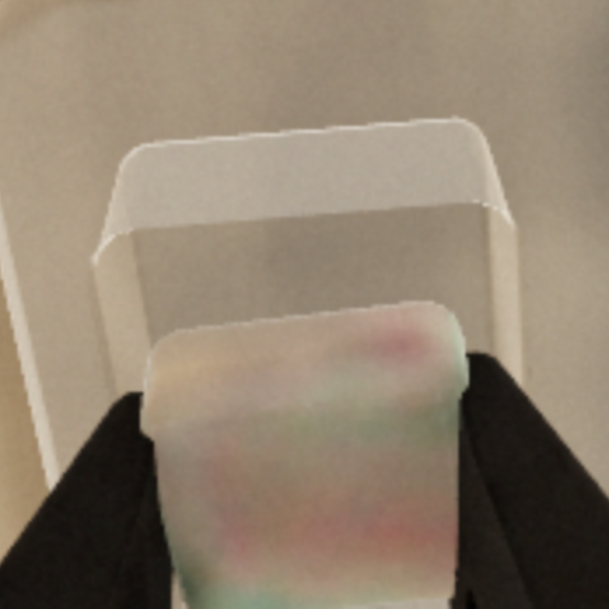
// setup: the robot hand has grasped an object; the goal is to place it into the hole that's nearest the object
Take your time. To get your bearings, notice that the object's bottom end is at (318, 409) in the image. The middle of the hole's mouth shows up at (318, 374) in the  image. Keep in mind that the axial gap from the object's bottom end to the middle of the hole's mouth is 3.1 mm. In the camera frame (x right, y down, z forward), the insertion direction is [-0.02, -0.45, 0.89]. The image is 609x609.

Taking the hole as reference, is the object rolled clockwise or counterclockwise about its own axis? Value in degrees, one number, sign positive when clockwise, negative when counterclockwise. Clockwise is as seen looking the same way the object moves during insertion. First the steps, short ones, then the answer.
Across its leading end, its midline runs from (171, 427) to (466, 392)
Matched to the hole, that would run from (169, 420) to (467, 398)
So it's rolled about 3° counterclockwise
=> -3
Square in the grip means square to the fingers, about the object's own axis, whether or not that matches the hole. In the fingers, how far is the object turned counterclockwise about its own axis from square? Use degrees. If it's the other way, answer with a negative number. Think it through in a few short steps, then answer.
Across its leading end, its midline runs from (171, 427) to (466, 392)
Square in the fingers, that would run from (169, 412) to (467, 407)
So it's rolled about 7° counterclockwise
=> 7
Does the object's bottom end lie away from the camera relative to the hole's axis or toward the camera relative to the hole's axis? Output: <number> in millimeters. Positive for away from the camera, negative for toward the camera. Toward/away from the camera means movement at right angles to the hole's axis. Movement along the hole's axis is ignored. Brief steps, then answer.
Leading end at (318, 409), hole at (318, 374)
Gap along the axis ≈ 3.1 mm
Pushed straight in, it lands at (317, 377)
Its miss has a component of 3.5 px away from the camera
Scale that way ≈ 10.78 px/mm
Offset = 3.5 / 10.78 = 0.3 mm
=> 0.3
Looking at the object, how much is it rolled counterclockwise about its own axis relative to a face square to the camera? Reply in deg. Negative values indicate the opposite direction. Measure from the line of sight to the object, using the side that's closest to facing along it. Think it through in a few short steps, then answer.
Across its leading end, its midline runs from (171, 427) to (466, 392)
Square to the camera, that would run from (169, 413) to (467, 406)
So it's rolled about 7° counterclockwise
=> 7
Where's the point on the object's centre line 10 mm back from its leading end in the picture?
(320, 520)
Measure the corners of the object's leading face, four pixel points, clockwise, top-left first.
(146, 321), (452, 284), (479, 493), (193, 526)
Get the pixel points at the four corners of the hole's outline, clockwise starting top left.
(83, 237), (519, 202), (529, 497), (137, 527)
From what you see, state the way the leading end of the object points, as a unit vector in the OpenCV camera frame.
[-0.01, -0.42, 0.91]
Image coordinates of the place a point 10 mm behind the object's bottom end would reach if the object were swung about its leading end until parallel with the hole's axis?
(321, 524)
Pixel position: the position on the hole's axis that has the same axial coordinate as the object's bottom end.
(319, 406)
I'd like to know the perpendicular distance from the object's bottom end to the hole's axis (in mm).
0.3 mm
